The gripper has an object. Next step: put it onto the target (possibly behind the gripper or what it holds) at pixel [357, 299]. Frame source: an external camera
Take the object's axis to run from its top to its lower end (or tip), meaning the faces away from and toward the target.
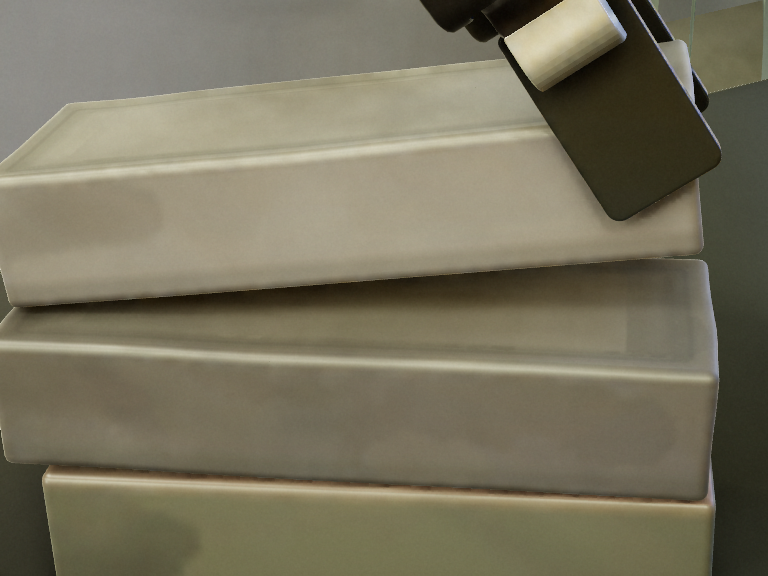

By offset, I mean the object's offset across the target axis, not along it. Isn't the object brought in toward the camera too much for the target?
No
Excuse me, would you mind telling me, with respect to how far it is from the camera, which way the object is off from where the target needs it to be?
Too far from the camera
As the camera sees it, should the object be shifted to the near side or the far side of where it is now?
the near side
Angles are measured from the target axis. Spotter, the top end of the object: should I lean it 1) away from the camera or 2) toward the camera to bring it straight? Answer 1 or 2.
2
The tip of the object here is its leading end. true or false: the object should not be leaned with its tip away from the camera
false
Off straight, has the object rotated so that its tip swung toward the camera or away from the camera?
Toward the camera
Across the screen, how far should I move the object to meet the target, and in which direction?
1.7 mm to the left
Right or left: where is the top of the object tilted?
left
